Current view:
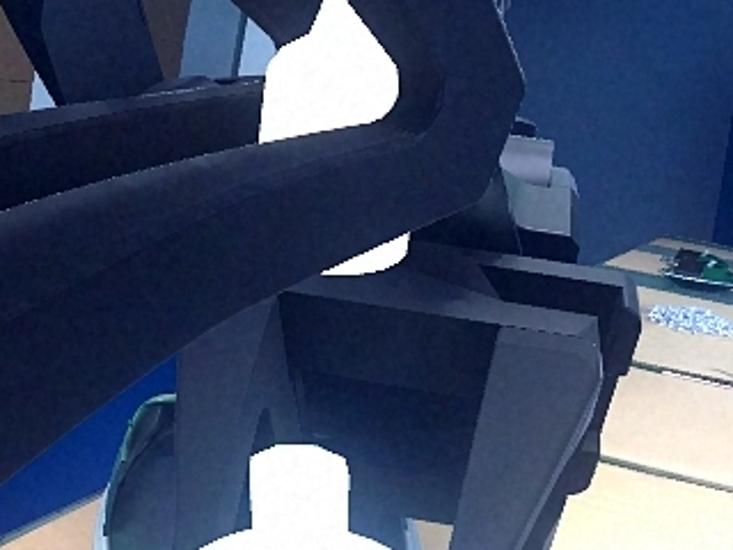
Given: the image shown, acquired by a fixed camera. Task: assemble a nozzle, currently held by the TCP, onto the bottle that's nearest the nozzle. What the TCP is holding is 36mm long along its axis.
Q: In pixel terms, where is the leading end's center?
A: (329, 240)
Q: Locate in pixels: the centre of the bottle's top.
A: (298, 466)
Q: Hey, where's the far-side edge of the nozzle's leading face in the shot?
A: (331, 213)
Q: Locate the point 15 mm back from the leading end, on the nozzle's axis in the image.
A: (343, 103)
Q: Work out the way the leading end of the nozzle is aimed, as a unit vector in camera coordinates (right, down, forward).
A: [-0.20, 0.88, 0.44]
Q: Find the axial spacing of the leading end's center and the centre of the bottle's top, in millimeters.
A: 28.7 mm
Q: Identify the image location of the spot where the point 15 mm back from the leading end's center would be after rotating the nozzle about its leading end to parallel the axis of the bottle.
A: (346, 102)
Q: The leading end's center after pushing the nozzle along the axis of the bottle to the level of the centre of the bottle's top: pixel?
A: (315, 477)
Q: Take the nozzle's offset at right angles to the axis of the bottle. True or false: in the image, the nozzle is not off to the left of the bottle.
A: True
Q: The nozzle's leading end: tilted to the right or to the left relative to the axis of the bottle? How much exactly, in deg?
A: right, 1°
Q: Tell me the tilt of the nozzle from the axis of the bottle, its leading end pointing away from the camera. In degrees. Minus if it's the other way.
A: 14
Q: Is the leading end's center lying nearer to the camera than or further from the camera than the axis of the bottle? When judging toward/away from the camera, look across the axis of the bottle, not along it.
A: nearer
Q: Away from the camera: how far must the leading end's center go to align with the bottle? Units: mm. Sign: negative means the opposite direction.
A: 2.5
